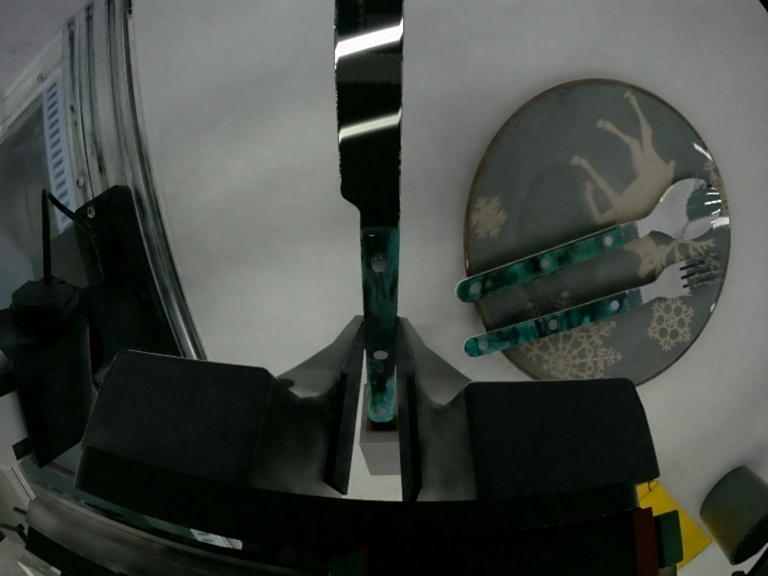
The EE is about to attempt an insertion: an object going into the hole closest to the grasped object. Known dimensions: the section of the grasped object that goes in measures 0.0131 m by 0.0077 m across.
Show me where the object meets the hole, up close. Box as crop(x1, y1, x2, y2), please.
crop(340, 360, 440, 460)
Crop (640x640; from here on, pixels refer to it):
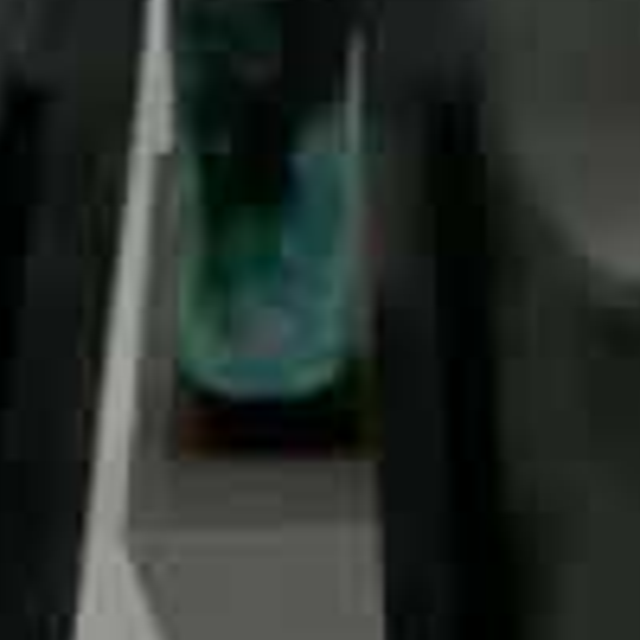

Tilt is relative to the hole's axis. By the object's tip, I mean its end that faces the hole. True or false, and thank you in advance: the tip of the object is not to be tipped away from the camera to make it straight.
True

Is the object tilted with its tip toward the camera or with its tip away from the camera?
It's tilted 4.9° with its tip away from the camera.

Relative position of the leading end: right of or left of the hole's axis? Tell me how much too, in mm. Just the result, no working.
0.2 mm left

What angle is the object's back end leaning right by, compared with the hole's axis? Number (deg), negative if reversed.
5.9

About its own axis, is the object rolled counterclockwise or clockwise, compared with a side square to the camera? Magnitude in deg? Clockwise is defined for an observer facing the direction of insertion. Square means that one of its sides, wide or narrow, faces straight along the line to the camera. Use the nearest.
0.7 degrees clockwise

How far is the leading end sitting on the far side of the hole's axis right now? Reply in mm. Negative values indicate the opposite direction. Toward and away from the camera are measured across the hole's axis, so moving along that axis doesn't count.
1.2

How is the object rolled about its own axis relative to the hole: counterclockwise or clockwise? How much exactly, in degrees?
1.3 degrees counterclockwise

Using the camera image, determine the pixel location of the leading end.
(263, 363)

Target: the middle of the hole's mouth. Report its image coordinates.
(275, 407)

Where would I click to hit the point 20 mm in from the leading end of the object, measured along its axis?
(263, 240)

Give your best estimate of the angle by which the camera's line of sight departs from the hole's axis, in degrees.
32.2

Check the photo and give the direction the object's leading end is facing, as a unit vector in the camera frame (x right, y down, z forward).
[0.00, 0.75, 0.66]

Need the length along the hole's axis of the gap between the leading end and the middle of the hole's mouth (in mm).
5.4

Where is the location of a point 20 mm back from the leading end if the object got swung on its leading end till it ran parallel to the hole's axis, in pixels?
(233, 227)

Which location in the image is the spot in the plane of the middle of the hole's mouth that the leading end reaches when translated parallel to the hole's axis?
(271, 396)
